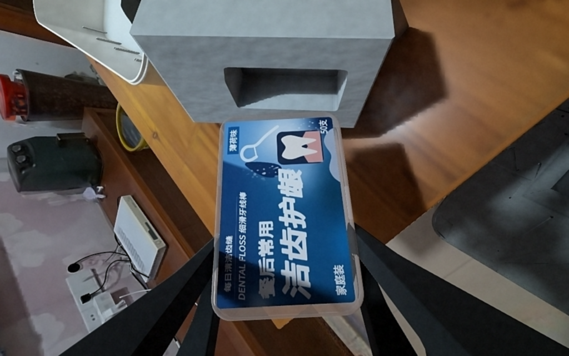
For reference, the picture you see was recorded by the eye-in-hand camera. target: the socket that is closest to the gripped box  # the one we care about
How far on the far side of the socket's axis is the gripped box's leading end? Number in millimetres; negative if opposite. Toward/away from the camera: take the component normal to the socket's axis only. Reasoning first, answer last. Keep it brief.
Leading end at (279, 127), socket at (284, 91)
Gap along the axis ≈ 18.2 mm
Pushed straight in, it lands at (281, 99)
Its miss has a component of 8.6 px further from the camera
Scale that way ≈ 1.16 px/mm
Offset = 8.6 / 1.16 = 7.4 mm
Final answer: 7.4
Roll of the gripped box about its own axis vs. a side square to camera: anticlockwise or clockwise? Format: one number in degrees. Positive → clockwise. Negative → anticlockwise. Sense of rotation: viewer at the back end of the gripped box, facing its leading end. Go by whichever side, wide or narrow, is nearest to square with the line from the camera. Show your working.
Across its leading end, its midline runs from (233, 130) to (325, 124)
Square to the camera, that would run from (233, 129) to (325, 124)
So it's rolled about 1° anticlockwise
Final answer: -1
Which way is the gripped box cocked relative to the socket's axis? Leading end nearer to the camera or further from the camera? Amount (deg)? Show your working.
If it were straight, the gripped box would be seen about 59° from end-on
It's seen about 58° from end-on
Its back end leans 59 - 58 = 1° nearer to the camera, so its leading end points further from the camera
Final answer: further, 1°
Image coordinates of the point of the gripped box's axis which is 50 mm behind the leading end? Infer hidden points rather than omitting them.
(284, 217)
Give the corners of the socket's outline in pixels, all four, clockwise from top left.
(219, 67), (349, 69), (338, 111), (235, 107)
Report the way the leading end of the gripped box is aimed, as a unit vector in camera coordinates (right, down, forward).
[-0.06, -0.94, 0.34]
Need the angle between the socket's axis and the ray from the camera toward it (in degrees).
51°
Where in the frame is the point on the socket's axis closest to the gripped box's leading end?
(282, 120)
